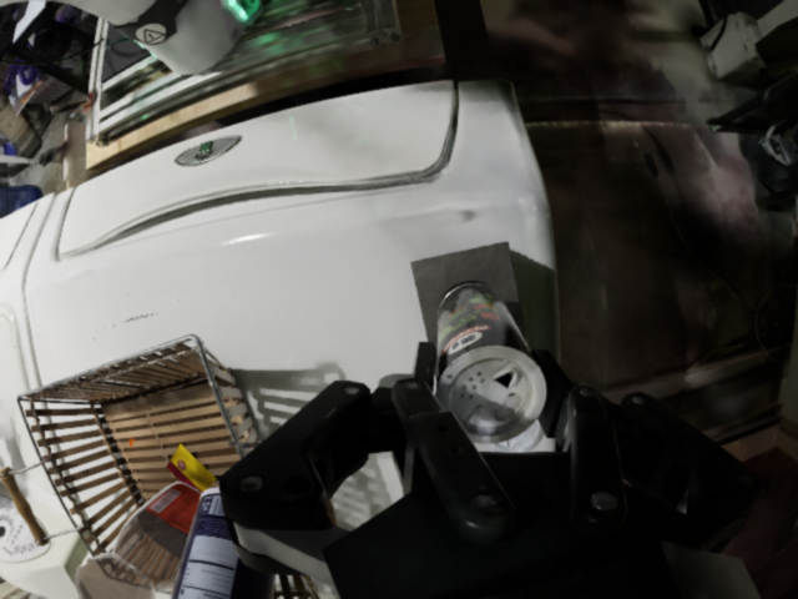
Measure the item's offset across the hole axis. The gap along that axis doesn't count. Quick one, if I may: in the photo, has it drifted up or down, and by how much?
Up, 3.3 mm

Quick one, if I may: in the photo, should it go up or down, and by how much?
Down, 3.3 mm

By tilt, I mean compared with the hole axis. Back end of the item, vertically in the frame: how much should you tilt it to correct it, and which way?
9°, up

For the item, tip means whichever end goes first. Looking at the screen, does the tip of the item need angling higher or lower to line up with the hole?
Lower

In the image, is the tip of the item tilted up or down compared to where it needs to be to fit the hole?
up

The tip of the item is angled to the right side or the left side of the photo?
It is angled to the left side.
